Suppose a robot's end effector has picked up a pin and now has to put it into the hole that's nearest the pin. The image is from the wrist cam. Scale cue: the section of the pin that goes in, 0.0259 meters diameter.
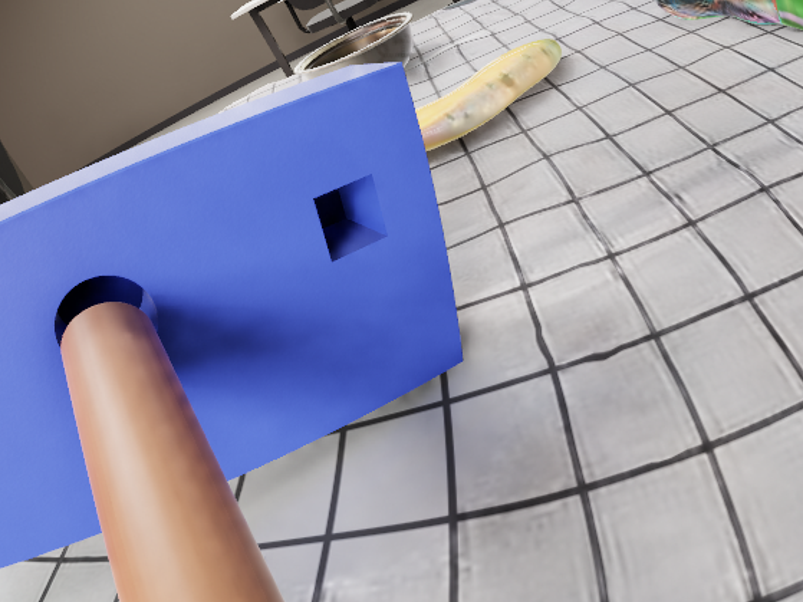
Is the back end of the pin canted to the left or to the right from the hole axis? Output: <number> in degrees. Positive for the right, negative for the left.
+2
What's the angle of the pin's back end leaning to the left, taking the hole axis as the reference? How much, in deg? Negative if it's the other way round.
-2
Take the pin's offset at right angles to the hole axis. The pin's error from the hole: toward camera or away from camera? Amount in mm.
Away from camera, 3.6 mm.
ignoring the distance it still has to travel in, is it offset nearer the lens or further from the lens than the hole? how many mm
further from the lens, 3.6 mm
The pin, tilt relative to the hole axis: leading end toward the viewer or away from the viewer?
Toward
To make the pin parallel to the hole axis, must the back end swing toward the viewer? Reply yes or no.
Yes
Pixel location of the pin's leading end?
[107, 341]
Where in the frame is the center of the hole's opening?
[106, 325]
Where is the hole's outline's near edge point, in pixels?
[94, 277]
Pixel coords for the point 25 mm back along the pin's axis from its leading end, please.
[127, 399]
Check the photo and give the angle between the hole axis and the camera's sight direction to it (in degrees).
22°
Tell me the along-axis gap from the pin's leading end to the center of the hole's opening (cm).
0.25 cm
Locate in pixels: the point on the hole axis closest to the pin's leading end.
[107, 328]
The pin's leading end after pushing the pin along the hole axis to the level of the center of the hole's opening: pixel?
[107, 338]
